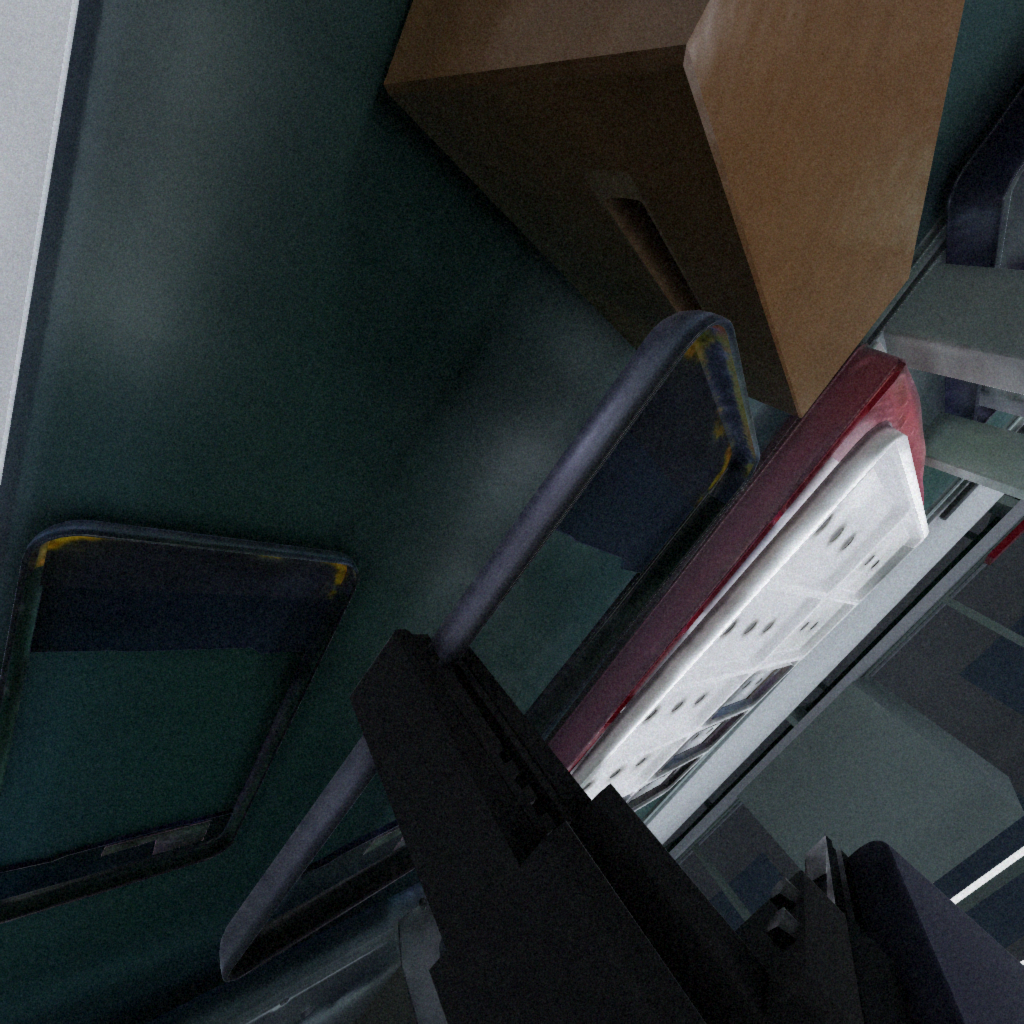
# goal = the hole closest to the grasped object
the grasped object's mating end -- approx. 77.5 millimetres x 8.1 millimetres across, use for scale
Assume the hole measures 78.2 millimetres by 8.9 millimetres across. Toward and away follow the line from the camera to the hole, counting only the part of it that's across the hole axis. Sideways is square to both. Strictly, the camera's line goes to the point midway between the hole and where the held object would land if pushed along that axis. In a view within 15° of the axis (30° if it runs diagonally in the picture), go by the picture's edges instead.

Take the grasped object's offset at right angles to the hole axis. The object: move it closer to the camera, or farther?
Farther
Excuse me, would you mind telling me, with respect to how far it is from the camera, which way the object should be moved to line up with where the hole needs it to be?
Farther from the camera
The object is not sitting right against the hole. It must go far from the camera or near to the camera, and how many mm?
Far from the camera, by 3.2 mm.
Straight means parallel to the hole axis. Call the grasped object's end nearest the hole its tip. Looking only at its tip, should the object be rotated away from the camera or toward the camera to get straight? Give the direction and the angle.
Toward the camera, 7°
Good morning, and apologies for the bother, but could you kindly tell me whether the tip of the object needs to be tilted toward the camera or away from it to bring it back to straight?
Toward
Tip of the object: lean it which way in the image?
Left
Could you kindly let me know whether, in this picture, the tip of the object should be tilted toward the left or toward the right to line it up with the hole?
The tip should be tilted toward the left.
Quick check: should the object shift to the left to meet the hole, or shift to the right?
It should shift to the left.
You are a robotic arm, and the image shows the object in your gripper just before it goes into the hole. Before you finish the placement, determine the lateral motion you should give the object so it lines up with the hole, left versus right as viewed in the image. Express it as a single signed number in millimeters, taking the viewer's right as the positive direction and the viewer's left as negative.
-18.5 mm
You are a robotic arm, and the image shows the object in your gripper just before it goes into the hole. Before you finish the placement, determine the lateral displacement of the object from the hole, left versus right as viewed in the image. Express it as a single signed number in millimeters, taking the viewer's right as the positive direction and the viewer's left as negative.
+18.5 mm
